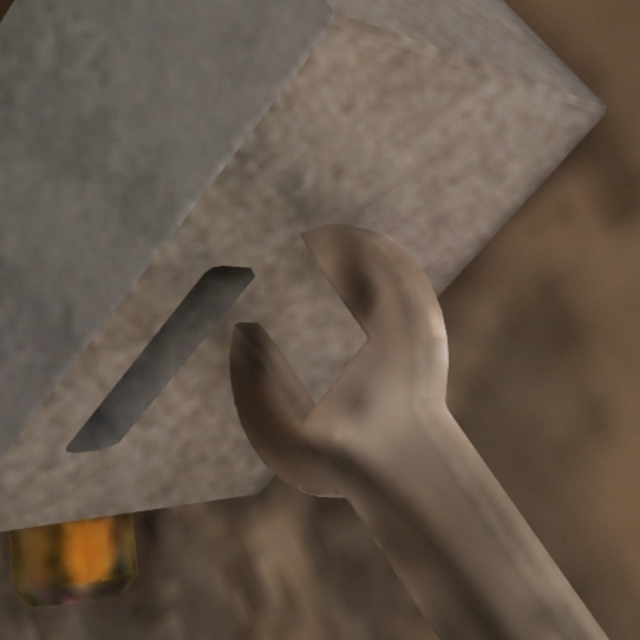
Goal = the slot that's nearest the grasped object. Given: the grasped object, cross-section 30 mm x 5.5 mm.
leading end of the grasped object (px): (279, 279)
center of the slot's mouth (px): (159, 363)
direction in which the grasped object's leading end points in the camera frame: [-0.50, -0.69, 0.52]
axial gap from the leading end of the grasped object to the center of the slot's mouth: 0.003 m
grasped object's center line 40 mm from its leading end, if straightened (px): (484, 560)
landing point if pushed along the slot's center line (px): (266, 261)
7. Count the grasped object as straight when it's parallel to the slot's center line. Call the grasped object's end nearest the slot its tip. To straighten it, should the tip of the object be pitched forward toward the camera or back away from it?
The tip should be pitched forward toward the camera.
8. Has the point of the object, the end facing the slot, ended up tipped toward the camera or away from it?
Away from it
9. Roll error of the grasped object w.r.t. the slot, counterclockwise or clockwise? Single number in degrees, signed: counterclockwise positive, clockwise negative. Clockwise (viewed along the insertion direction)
4.2
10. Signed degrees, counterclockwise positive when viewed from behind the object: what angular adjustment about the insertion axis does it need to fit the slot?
-4.2
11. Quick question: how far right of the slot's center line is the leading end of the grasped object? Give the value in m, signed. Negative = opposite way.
0.017
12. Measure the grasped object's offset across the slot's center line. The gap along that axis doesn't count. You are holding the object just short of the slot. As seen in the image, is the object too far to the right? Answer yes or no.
Yes
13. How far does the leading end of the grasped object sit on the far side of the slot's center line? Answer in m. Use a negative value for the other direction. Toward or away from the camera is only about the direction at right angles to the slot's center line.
-0.006
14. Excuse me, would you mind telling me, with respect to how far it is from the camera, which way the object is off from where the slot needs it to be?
Too near the camera
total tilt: 4.5 degrees
